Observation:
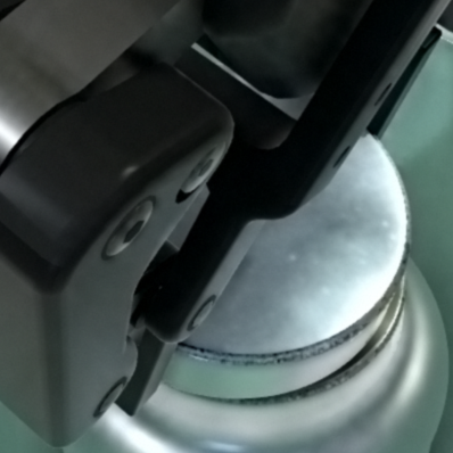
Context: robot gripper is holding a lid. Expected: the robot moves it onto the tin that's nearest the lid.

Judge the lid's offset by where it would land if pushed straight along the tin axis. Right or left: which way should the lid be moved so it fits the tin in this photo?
right

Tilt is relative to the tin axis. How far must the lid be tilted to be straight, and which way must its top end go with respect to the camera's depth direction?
5 degrees, top end away from the camera

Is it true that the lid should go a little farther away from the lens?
No

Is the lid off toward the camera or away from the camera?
away from the camera

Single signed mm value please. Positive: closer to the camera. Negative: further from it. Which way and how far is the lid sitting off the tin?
-1.5

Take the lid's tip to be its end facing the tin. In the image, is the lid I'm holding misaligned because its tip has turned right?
No

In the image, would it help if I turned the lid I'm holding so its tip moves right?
Yes

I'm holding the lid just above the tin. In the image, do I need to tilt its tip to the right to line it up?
Yes
